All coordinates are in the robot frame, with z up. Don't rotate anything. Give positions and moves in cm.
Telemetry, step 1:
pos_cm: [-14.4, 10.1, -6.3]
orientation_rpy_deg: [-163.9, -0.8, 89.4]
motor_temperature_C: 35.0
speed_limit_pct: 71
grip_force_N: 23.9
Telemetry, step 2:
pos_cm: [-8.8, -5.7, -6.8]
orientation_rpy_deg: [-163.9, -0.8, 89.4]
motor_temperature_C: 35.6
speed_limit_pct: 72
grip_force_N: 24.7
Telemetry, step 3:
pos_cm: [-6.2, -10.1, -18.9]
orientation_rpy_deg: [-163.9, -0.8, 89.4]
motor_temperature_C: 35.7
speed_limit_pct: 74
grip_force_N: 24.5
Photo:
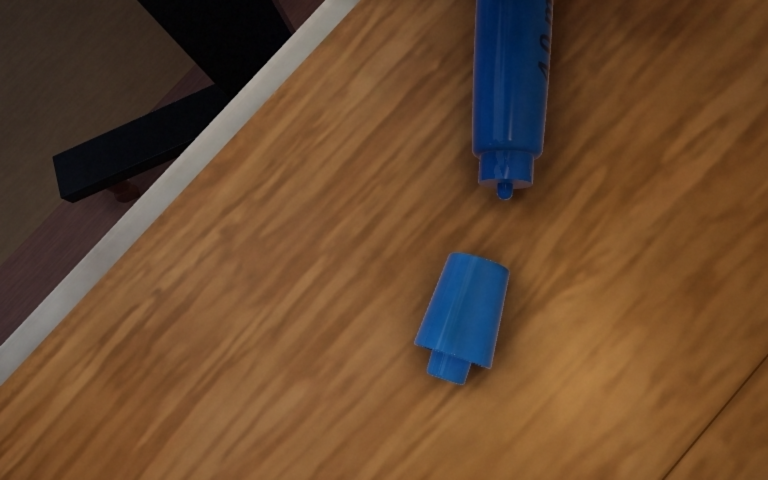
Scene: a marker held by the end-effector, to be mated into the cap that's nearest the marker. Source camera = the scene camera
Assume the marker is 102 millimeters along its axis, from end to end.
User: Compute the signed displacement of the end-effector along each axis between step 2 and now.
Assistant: [2.6, -4.4, -12.1]
